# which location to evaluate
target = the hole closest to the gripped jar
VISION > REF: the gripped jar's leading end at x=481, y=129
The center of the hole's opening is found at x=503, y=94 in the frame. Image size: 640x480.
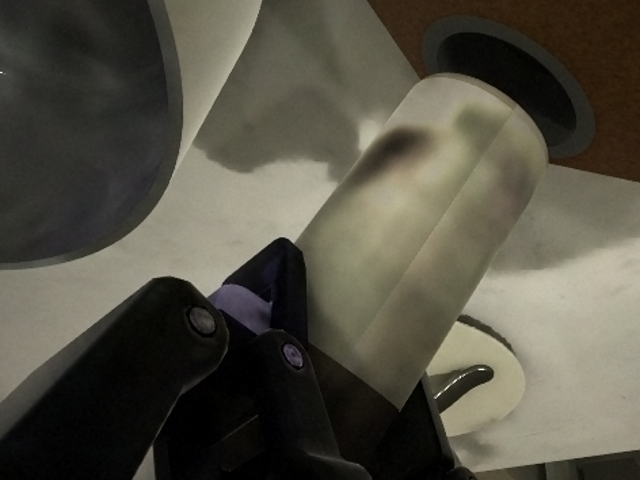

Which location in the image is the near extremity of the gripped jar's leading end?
x=508, y=90
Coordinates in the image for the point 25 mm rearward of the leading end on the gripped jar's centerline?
x=436, y=191
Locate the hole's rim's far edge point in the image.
x=483, y=124
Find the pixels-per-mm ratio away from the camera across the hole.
1.7
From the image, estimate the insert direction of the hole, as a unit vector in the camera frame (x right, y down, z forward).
[0.55, -0.81, 0.22]
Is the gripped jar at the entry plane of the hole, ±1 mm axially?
No
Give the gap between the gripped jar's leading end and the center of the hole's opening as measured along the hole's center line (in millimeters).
13.7
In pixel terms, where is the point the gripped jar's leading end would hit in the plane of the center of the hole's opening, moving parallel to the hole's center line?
x=504, y=95
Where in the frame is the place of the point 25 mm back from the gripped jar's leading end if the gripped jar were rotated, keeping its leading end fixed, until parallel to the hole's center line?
x=435, y=195
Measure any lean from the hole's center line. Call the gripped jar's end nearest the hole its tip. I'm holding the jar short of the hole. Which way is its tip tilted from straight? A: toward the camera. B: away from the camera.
B
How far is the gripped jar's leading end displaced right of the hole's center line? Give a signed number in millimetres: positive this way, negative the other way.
0.5
